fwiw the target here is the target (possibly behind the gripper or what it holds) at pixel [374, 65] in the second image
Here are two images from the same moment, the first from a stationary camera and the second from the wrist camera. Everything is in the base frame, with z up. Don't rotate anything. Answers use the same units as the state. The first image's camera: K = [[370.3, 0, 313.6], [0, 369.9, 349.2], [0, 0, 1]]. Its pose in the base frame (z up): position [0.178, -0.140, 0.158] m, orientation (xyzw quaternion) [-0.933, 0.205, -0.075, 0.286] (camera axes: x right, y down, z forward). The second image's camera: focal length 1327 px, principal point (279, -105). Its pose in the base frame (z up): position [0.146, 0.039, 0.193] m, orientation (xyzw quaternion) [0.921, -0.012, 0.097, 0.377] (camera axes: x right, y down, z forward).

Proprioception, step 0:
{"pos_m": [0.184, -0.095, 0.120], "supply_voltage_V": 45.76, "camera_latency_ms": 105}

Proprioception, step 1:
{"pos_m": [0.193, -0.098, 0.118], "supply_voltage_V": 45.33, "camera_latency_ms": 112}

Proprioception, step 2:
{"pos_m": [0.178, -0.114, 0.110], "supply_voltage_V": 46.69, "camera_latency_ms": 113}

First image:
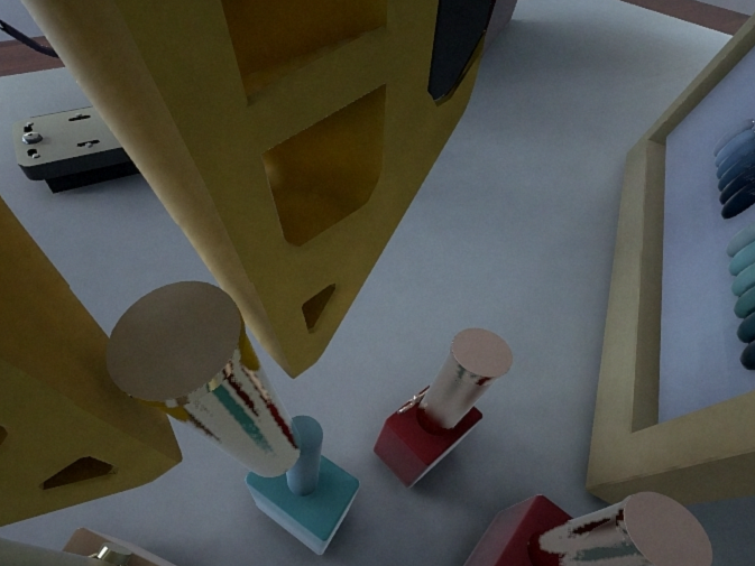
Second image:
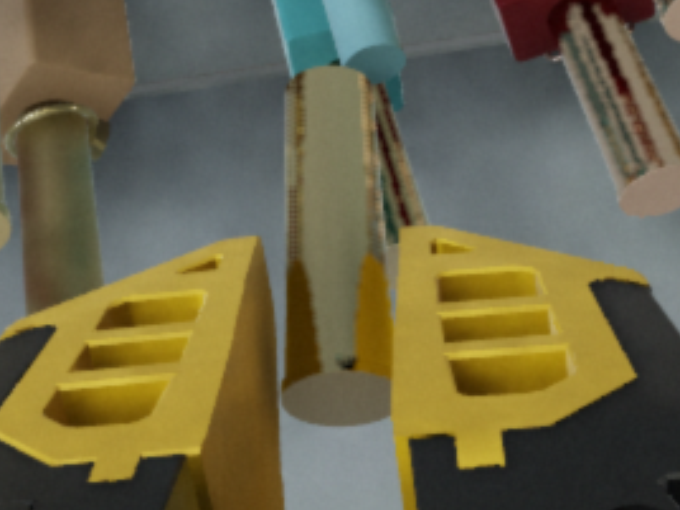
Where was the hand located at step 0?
[0.184, -0.095, 0.120]
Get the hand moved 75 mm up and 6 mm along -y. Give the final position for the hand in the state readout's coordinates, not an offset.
[0.178, -0.120, 0.185]
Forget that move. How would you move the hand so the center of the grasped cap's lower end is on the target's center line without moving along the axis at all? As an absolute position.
[0.185, -0.113, 0.110]
